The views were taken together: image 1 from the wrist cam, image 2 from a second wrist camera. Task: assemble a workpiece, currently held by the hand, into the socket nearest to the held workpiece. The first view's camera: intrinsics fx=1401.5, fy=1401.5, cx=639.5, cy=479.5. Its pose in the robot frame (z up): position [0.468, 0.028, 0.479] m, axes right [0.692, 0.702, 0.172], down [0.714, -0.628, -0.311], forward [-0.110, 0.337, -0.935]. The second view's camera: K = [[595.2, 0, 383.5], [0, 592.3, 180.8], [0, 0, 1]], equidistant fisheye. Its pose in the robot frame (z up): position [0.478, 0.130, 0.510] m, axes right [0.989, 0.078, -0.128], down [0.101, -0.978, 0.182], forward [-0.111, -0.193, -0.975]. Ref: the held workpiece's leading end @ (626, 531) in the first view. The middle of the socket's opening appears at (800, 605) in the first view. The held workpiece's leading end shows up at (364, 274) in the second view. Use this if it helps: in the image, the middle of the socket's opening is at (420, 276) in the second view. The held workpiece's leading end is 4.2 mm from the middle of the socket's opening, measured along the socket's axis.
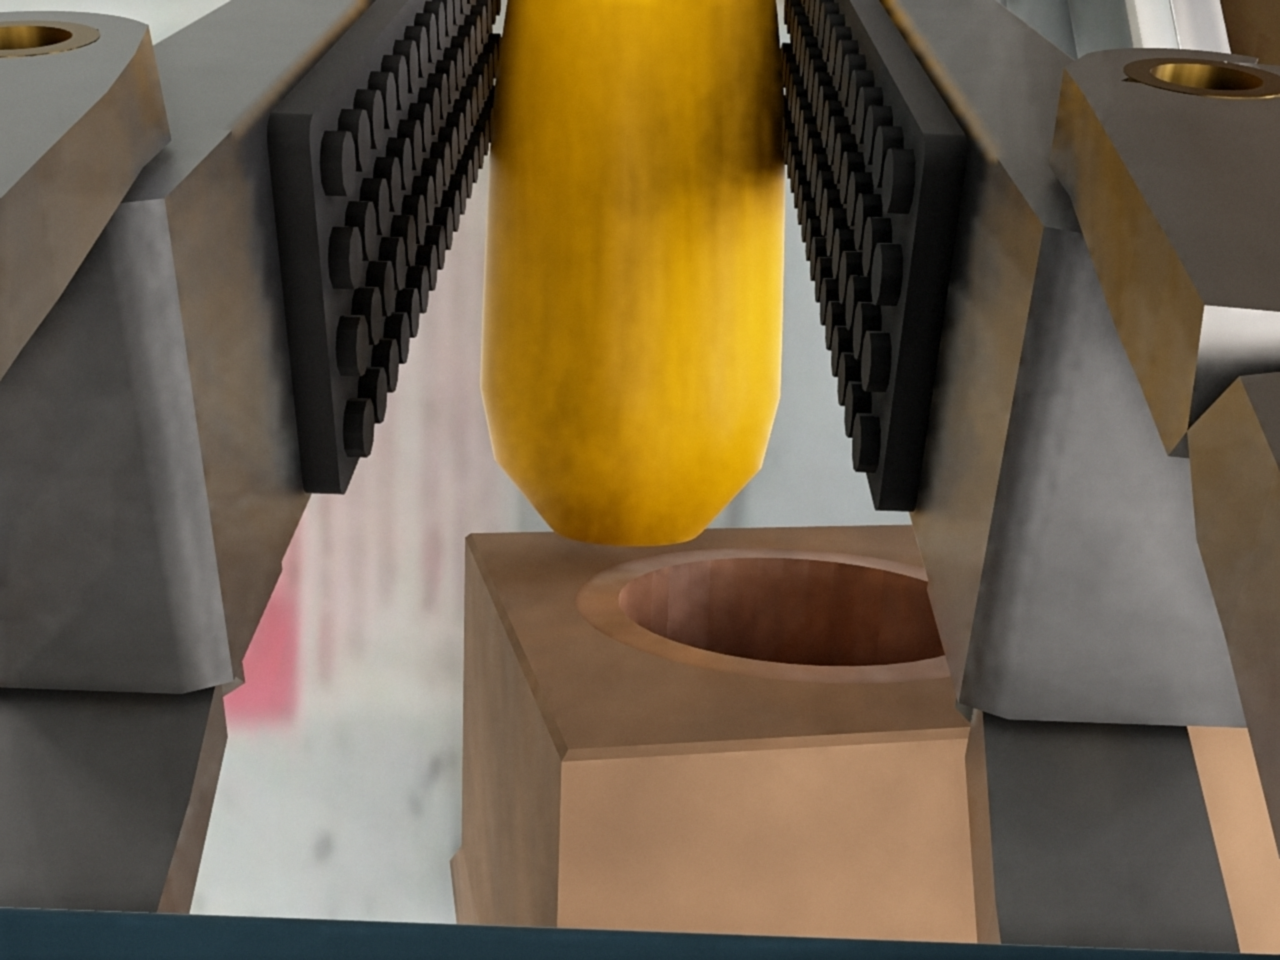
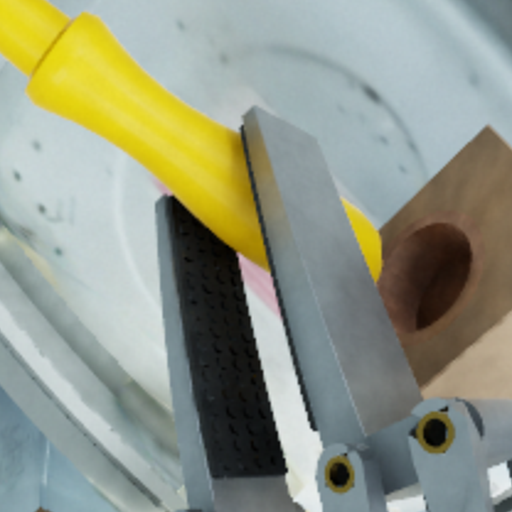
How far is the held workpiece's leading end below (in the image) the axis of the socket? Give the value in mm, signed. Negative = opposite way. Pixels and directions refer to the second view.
8.6
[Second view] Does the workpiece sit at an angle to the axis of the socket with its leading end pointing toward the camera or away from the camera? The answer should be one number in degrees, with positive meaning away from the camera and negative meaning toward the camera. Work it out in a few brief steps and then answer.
If it were straight, the workpiece would be seen about 54° from end-on
It's seen about 56° from end-on
Its back end leans 56 - 54 = 2° away from the camera, so its leading end points toward the camera
Answer: -2
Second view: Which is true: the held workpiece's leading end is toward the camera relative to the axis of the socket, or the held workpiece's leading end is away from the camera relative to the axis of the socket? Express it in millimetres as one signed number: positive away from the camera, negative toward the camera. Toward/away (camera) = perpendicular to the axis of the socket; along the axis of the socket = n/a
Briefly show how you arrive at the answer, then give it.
The second view: leading end at (364, 274), socket at (420, 276)
The first view: leading end at (626, 531), socket at (800, 605)
Let g be the gap along the axis, d the offset away from the second view's camera, and s the offset downward in the second view
s ≈ 8.6 mm
In the second view it looks 13.5 mm out along the axis: 0.76 g + 0.64 d - 0.02 s = 13.5
In the first view it looks -17.1 mm across the axis (right is positive): -0.65 d - 0.76 s = -17.1
Solving: g = 4.3 mm, d = 16.3 mm
Answer: 16.3
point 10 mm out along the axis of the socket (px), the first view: (806, 498)
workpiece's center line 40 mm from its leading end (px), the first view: (635, 106)
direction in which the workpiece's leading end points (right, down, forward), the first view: [-0.02, 0.98, 0.17]
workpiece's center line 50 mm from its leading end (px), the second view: (224, 180)
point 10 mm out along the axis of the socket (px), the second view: (396, 259)
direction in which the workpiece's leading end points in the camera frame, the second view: [0.68, 0.54, 0.50]
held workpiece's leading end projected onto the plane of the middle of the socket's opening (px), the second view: (373, 281)
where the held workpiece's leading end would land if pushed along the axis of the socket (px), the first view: (625, 572)
